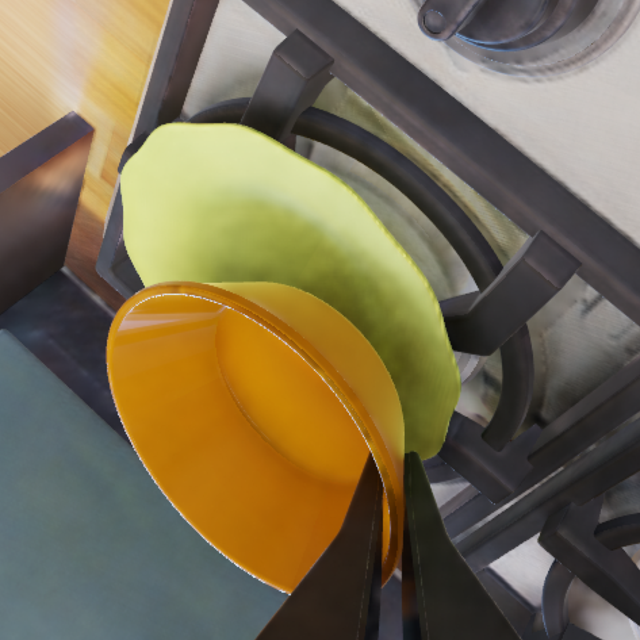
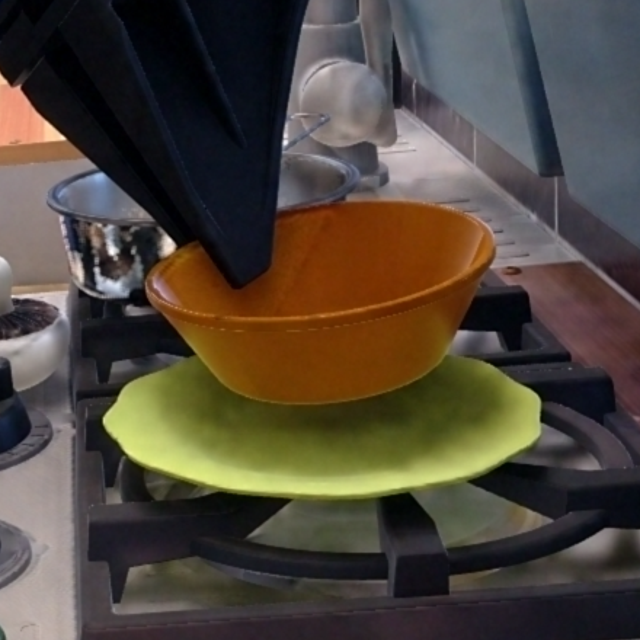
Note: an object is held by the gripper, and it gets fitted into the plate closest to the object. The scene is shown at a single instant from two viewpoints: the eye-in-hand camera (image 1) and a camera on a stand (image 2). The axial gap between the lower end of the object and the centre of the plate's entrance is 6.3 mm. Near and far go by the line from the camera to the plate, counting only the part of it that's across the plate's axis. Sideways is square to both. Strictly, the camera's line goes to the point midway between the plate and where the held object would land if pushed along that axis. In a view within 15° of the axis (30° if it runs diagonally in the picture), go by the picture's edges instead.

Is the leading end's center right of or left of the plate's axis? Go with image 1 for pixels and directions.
Right

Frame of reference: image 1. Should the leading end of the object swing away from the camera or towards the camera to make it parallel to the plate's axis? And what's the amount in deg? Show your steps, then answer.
If it were straight, the object would be seen about 57° from end-on
It's seen about 53° from end-on
Its back end leans 57 - 53 = 4° towards the camera, so its leading end points away from the camera
Answer: Towards, 4°

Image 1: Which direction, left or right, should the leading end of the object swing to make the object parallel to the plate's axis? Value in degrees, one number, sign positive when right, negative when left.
-3
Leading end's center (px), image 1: [308, 381]
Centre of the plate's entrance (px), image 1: [269, 311]
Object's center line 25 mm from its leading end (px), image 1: [242, 446]
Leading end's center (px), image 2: [331, 361]
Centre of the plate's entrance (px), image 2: [337, 413]
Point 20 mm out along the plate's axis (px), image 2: [333, 329]
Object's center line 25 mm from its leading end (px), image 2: [317, 262]
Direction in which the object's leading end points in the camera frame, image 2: [0.18, 0.95, 0.26]
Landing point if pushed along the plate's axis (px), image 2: [332, 386]
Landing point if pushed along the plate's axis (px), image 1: [323, 365]
